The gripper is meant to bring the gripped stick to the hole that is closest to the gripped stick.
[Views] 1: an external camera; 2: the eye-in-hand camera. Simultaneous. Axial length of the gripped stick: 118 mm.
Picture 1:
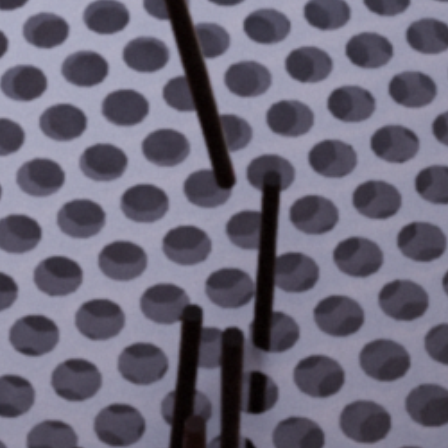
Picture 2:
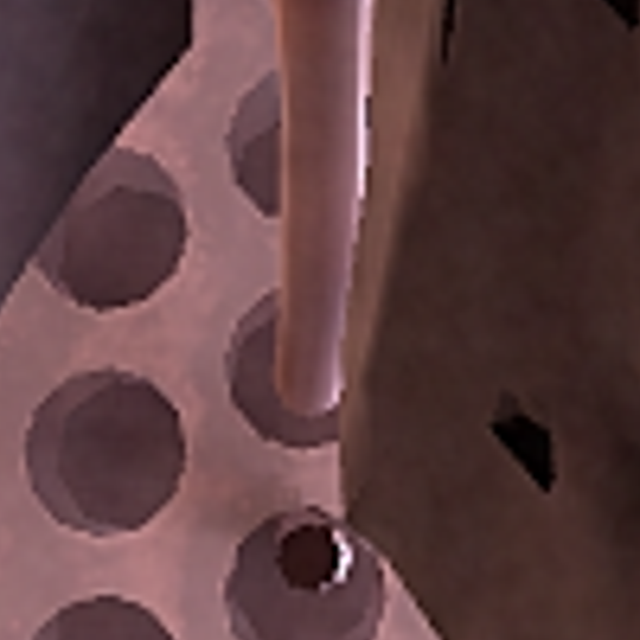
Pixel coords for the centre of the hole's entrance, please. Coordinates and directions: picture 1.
(208, 347)
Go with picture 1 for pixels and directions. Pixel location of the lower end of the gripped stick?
(226, 181)
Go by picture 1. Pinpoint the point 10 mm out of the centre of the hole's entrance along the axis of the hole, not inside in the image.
(210, 312)
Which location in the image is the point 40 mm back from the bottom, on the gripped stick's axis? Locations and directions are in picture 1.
(177, 27)
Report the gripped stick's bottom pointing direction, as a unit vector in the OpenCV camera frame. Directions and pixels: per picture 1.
[0.24, 0.48, 0.84]
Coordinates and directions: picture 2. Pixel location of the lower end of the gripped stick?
(309, 382)
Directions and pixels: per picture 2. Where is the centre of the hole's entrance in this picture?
(306, 365)
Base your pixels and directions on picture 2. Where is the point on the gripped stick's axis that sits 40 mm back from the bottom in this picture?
(289, 110)
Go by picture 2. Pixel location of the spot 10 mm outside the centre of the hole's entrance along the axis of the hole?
(307, 361)
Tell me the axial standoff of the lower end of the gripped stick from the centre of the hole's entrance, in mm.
43.6 mm
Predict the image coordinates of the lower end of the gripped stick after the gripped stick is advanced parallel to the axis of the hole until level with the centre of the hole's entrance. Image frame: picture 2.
(305, 398)
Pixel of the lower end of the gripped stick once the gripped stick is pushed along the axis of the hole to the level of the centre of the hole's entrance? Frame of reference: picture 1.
(218, 345)
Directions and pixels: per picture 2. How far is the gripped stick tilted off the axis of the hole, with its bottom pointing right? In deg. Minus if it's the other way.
1
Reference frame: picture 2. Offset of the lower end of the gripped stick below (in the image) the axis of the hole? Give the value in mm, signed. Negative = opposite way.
1.6
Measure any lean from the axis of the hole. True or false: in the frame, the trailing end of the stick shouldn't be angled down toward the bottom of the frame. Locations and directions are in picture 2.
False
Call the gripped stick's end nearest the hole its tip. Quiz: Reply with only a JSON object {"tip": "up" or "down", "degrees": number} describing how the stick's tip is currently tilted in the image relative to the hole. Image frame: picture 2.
{"tip": "down", "degrees": 12}
